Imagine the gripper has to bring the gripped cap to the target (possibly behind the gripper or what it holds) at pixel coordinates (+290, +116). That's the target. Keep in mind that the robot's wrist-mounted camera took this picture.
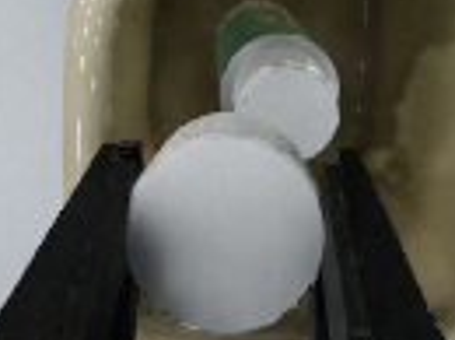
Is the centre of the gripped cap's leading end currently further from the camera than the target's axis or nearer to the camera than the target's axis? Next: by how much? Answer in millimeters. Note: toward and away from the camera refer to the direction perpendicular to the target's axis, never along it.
3.9 mm further

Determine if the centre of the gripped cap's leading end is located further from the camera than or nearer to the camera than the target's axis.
further

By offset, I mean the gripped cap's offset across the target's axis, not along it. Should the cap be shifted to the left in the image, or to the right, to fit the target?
It should be shifted to the right.

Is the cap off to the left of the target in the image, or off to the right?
It's off to the left.

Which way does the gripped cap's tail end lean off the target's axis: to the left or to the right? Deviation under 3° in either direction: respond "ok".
ok

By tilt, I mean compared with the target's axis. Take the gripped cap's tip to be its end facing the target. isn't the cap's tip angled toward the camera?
no

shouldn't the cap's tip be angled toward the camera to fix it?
yes
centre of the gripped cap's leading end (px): (229, 191)
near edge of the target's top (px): (279, 69)
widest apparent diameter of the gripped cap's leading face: 161 px
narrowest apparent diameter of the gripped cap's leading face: 158 px
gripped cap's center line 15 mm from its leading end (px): (227, 215)
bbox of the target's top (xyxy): [241, 68, 337, 162]
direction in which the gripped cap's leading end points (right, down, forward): [-0.02, -0.07, 1.00]
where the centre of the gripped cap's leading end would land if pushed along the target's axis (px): (226, 153)
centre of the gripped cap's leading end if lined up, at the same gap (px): (304, 148)
